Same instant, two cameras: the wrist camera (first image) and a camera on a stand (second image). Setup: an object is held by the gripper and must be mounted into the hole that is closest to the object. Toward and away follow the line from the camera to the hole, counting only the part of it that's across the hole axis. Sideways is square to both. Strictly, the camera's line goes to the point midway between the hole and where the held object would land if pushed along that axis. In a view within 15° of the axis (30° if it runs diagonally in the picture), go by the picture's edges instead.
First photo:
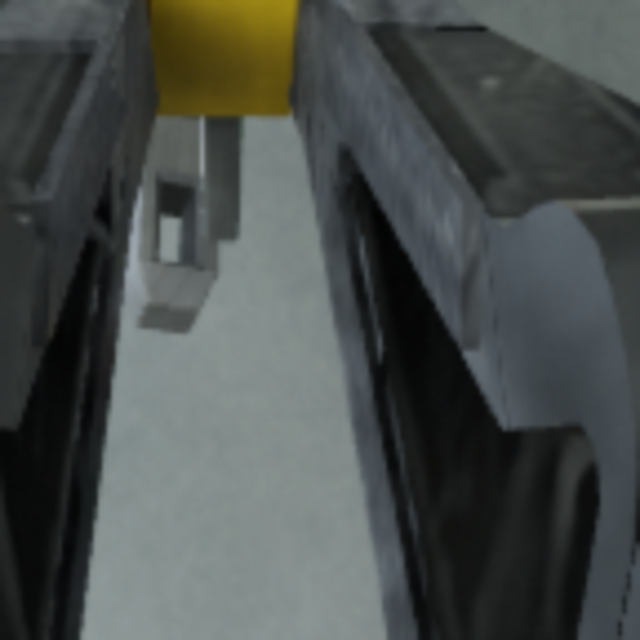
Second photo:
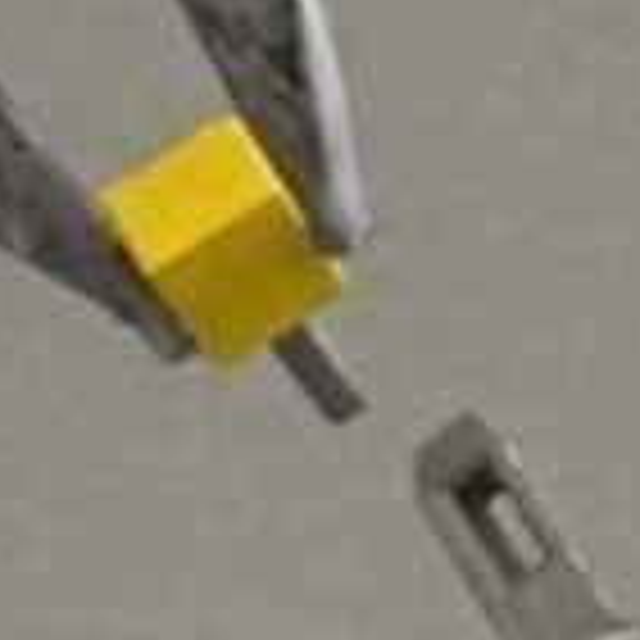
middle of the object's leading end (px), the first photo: [221, 225]
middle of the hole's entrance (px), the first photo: [180, 218]
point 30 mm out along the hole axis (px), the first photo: [258, 67]
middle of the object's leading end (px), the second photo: [341, 400]
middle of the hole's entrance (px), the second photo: [492, 523]
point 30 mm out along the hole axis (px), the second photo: [322, 467]
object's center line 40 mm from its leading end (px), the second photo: [215, 229]
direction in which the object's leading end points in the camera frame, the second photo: [0.20, 0.31, 0.93]
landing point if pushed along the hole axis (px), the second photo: [431, 431]
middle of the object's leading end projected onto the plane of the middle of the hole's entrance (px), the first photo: [179, 299]
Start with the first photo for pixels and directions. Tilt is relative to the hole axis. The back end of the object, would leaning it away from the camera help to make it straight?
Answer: Yes
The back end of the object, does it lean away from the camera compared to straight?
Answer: No
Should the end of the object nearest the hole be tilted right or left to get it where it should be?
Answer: left
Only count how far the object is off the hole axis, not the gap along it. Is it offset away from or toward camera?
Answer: Toward
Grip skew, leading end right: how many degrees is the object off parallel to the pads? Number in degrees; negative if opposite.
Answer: 1
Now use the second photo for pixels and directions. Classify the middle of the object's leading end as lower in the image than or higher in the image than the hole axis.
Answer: higher
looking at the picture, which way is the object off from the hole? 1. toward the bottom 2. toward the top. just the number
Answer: 2
